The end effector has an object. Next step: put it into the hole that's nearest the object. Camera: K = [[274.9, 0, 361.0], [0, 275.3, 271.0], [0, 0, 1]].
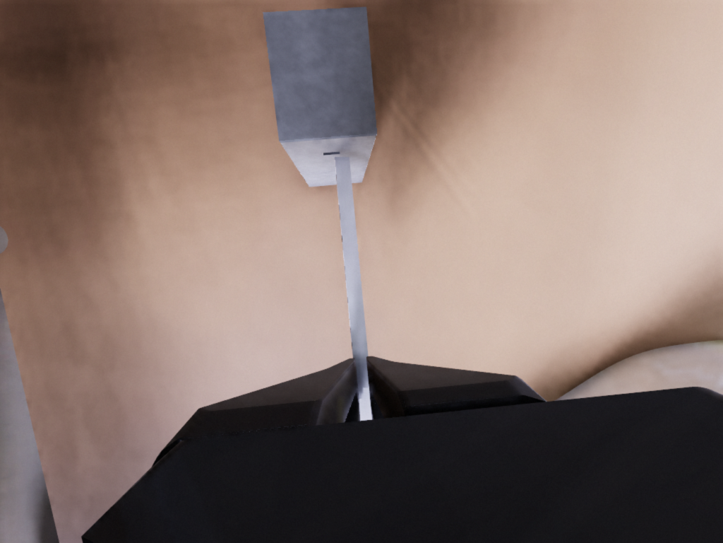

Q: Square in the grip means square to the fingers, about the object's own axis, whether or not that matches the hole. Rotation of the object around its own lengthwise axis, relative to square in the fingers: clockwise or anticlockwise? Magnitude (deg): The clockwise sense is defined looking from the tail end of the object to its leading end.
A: Unclear from this view: probably between 22.0 deg clockwise and 11.0 deg anticlockwise. I'd look again from closer, or from another side.

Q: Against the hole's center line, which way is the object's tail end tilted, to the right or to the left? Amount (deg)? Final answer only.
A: 0.5 deg left

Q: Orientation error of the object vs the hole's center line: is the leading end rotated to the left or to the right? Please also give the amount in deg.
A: 0.5 deg right

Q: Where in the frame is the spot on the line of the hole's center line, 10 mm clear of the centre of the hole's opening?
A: (334, 177)

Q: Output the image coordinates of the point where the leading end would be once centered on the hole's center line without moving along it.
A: (332, 161)

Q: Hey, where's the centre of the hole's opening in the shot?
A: (331, 153)

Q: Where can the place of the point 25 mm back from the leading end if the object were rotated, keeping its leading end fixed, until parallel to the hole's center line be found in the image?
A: (347, 219)

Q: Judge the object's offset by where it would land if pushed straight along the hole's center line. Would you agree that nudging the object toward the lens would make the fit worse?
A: Yes

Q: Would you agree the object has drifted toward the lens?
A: Yes

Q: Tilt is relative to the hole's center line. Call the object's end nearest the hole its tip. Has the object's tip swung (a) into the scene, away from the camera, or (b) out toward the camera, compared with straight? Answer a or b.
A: a

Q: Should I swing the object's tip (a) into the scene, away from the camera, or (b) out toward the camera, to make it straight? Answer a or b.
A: b

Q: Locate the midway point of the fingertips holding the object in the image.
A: (362, 373)

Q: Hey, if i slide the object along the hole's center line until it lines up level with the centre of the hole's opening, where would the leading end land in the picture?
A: (340, 149)

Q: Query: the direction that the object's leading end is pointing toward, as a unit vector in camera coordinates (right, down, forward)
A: [-0.10, -0.99, 0.05]

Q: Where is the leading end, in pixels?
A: (341, 157)

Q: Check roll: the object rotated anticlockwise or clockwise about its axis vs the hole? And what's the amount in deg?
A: Hard to tell from this view: somewhere between 19.0 deg clockwise and 13.0 deg anticlockwise. I'd look again from closer, or from another side.
